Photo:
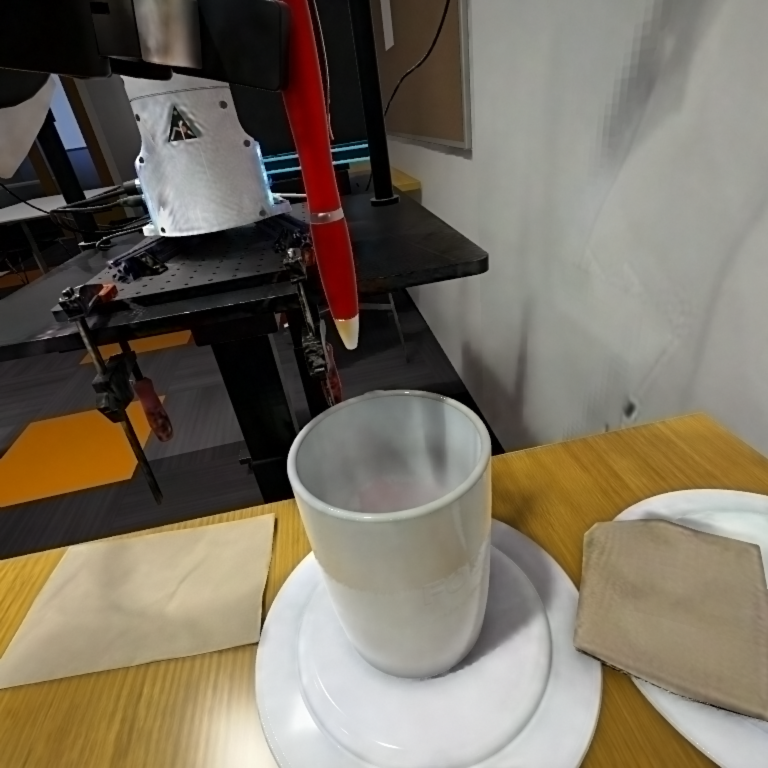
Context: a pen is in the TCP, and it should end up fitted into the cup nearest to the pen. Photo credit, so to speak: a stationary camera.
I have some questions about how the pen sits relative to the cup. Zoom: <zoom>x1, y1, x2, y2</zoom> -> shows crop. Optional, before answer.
<zoom>150, 190, 520, 560</zoom>
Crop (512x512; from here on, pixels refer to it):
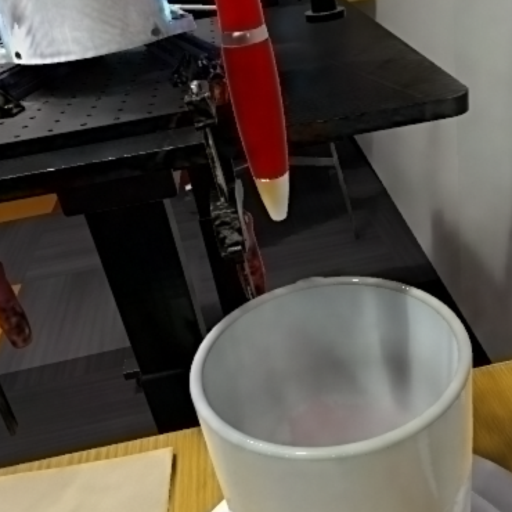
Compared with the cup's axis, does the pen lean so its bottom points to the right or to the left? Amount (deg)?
Right, 1 degree
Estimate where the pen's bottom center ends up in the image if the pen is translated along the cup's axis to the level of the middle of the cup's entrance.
(301, 337)
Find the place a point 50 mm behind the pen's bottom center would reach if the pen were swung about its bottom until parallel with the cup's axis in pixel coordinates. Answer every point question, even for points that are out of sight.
(248, 45)
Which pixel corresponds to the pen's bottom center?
(279, 218)
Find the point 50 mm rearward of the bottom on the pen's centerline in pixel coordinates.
(246, 46)
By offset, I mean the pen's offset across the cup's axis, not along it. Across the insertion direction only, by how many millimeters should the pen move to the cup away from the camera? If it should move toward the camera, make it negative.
-9 mm
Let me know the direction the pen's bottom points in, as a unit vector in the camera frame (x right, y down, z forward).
[0.14, 0.85, 0.51]
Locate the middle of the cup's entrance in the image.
(328, 349)
